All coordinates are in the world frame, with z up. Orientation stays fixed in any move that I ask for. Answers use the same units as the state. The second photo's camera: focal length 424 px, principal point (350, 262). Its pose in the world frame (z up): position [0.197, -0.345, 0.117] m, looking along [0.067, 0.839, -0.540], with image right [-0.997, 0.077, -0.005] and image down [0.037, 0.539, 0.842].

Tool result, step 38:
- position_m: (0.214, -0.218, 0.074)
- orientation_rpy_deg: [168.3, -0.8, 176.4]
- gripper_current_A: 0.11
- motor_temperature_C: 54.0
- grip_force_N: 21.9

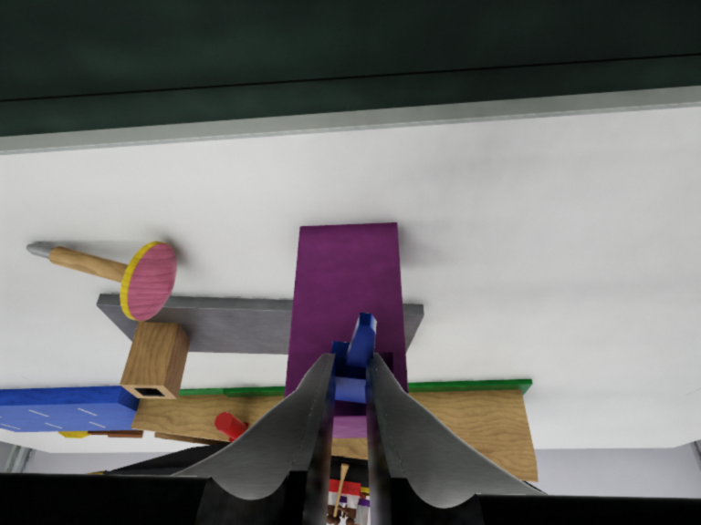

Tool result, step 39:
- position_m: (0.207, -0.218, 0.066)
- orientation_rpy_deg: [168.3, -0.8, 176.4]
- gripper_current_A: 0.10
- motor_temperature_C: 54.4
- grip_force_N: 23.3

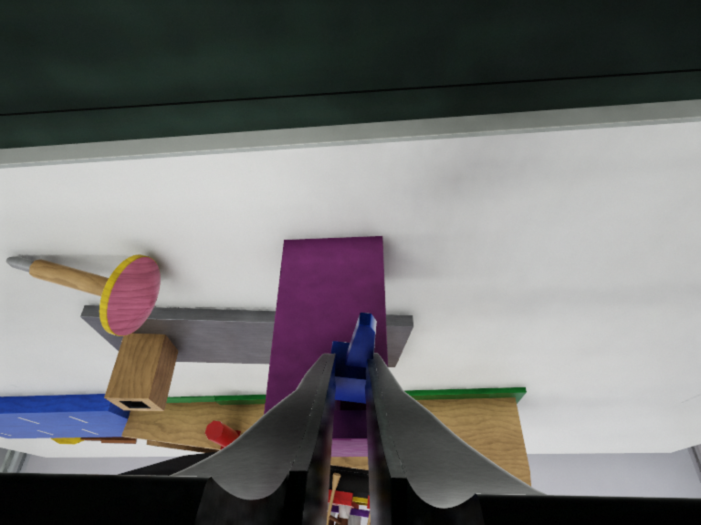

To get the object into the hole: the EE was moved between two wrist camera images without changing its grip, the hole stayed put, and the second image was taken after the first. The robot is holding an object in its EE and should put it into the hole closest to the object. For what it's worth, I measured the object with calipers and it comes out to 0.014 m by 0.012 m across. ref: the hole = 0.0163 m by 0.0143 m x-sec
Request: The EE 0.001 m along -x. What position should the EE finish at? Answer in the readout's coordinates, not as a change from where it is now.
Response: (0.206, -0.218, 0.066)
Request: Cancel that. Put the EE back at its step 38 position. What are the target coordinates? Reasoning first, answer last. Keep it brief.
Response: Now at (0.207, -0.218, 0.066)
Move by (0.007, 0.000, 0.008)
x: 0.207 + 0.007 = 0.214
y: -0.218 + 0.000 = -0.218
z: 0.066 + 0.008 = 0.074
=> (0.214, -0.218, 0.074)
